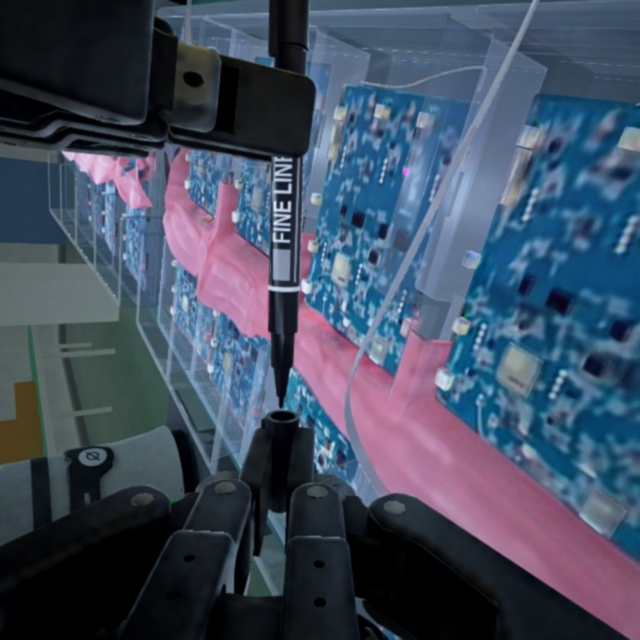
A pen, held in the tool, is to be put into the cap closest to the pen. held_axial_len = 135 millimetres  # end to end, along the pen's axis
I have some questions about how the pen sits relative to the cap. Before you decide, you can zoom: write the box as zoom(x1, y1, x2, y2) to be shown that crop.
zoom(210, 310, 340, 440)
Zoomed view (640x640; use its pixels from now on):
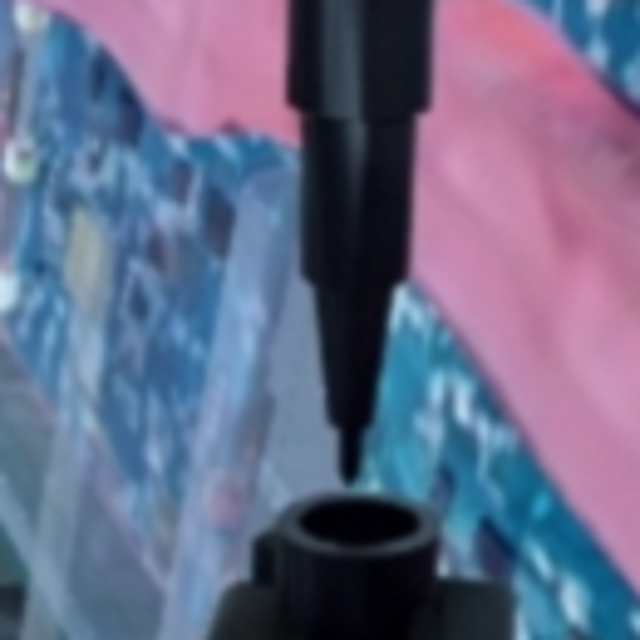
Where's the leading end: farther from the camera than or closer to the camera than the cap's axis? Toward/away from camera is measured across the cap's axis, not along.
Farther
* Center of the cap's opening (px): (359, 523)
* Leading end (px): (349, 485)
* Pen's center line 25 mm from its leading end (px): (359, 125)
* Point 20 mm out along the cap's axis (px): (368, 230)
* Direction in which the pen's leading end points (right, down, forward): [-0.04, 0.98, 0.21]
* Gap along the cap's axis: 0.8 mm
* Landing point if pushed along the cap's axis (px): (348, 496)
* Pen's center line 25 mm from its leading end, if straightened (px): (359, 125)
